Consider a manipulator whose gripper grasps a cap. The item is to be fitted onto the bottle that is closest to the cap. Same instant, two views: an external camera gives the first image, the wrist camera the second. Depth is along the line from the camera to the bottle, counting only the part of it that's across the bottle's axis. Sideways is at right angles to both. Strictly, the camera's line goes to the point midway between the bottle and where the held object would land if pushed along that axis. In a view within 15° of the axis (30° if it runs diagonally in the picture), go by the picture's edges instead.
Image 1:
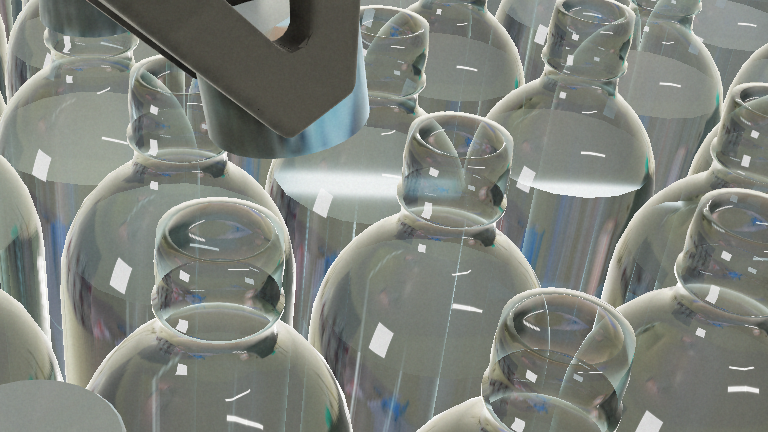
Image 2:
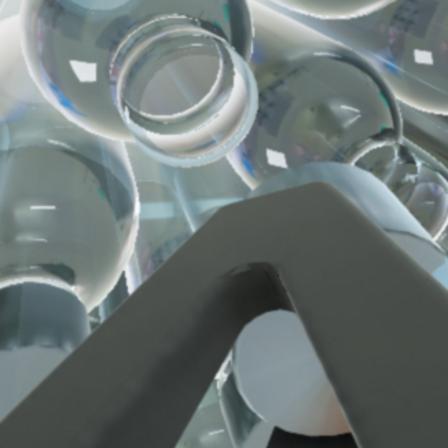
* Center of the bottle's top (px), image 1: (220, 230)
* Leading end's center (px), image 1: (288, 118)
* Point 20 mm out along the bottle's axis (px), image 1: (223, 139)
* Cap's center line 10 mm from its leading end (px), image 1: (280, 65)
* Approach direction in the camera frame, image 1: [-0.10, 0.84, 0.54]
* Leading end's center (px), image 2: (313, 250)
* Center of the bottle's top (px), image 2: (196, 107)
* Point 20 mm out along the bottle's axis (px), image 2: (230, 156)
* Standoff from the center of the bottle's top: 30 mm
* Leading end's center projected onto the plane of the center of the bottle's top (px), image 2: (243, 156)
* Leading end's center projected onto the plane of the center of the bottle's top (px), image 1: (279, 262)
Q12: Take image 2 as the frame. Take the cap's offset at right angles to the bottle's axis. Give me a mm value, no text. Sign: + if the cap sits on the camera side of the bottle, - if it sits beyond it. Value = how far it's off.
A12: -15
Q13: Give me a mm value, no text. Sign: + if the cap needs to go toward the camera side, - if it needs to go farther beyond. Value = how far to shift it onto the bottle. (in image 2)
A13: 15
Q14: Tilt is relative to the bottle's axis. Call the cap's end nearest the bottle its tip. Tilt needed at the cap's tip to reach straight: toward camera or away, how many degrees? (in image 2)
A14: Toward, 8°
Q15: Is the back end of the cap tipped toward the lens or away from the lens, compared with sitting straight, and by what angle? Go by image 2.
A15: Toward the lens, 8°
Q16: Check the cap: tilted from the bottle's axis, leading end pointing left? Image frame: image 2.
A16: No
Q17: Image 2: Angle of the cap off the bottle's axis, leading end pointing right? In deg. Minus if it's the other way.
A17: 8
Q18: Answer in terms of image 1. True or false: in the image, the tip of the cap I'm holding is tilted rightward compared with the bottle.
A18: True
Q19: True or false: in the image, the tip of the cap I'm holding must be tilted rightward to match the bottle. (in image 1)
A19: False
